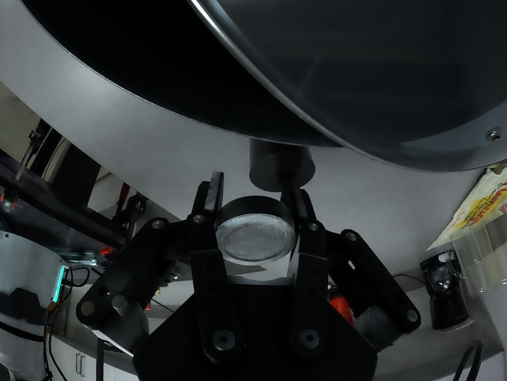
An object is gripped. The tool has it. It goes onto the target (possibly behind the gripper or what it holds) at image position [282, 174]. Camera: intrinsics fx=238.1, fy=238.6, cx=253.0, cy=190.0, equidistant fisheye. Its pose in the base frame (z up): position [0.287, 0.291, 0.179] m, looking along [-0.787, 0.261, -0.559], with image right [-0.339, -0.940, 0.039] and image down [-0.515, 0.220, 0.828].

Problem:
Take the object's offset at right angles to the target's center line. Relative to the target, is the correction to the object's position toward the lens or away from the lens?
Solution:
Away from the lens
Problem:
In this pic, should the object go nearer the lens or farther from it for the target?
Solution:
Farther
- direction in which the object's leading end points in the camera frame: [-0.04, -0.65, 0.76]
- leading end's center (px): (253, 224)
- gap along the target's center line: 33.4 mm
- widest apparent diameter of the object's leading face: 78 px
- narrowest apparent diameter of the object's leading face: 51 px
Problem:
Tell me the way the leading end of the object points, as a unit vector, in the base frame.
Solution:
[-0.25, 0.09, -0.96]
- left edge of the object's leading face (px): (215, 227)
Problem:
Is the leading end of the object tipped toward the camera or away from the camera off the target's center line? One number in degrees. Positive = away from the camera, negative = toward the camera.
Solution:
15
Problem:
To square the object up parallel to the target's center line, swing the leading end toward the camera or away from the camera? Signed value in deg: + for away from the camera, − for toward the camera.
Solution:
-15
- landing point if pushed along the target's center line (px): (251, 173)
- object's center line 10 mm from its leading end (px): (254, 239)
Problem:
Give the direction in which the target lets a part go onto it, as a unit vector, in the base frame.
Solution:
[0.00, 0.00, -1.00]
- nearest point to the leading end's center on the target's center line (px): (289, 224)
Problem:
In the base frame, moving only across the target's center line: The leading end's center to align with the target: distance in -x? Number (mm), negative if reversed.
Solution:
7.7
